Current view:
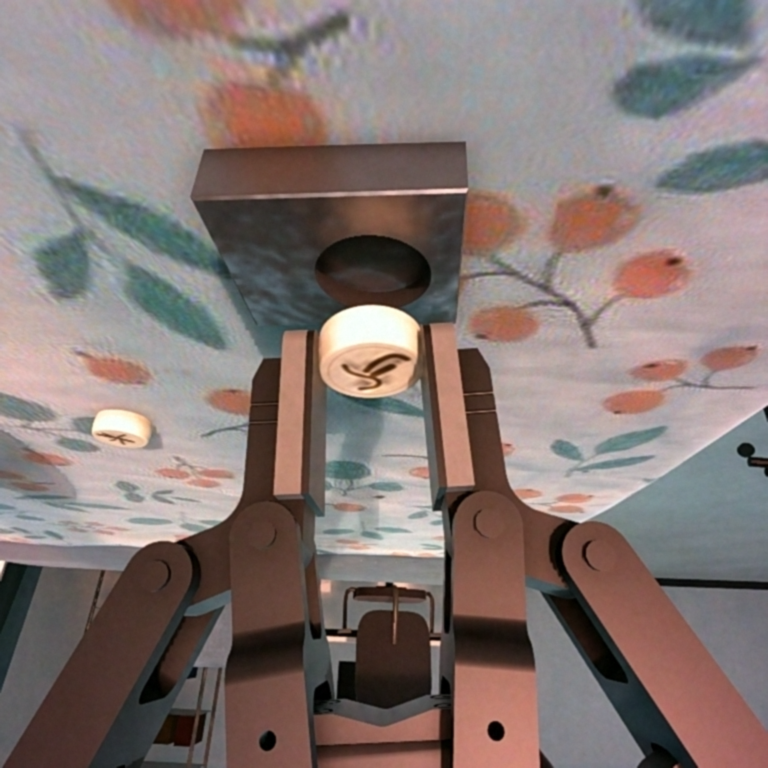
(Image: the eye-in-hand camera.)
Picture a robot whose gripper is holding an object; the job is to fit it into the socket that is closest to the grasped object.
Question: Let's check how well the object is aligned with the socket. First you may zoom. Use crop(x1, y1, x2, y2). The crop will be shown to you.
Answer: crop(290, 170, 500, 380)
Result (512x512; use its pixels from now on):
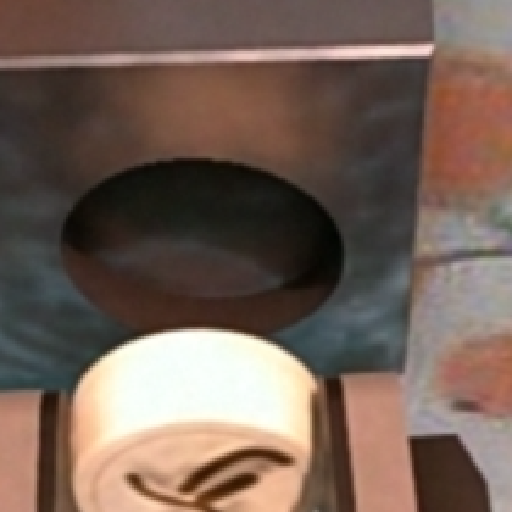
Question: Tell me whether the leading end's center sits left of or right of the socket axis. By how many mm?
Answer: 0 mm
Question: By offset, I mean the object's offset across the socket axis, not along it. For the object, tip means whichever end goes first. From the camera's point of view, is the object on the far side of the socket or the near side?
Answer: The far side
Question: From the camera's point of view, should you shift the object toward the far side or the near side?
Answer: The near side
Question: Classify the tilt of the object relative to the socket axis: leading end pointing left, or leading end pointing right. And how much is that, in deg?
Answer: left, 4 deg
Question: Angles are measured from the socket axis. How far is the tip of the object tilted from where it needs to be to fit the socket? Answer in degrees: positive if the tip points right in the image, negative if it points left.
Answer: -4°
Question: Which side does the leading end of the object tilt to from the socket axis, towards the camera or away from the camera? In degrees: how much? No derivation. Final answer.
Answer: away, 5 deg
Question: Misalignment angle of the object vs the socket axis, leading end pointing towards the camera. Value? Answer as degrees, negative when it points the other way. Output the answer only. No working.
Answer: -5
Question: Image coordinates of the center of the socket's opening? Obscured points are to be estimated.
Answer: (202, 260)
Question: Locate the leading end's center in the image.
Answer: (196, 407)
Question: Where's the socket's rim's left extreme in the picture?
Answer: (60, 250)
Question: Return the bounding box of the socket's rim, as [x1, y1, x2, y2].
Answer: [60, 158, 344, 343]
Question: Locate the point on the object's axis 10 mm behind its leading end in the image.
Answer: (199, 492)
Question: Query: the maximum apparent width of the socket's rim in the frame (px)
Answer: 285 px
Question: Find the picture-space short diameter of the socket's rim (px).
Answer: 183 px
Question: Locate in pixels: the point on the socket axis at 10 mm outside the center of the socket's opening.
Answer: (197, 344)
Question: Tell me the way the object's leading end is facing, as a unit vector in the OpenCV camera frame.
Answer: [-0.04, -0.85, 0.53]
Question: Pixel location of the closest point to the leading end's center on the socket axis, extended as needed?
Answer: (195, 365)
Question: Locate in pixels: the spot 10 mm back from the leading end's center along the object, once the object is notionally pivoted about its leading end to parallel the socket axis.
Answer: (191, 496)
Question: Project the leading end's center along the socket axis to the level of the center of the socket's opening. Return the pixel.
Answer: (202, 306)
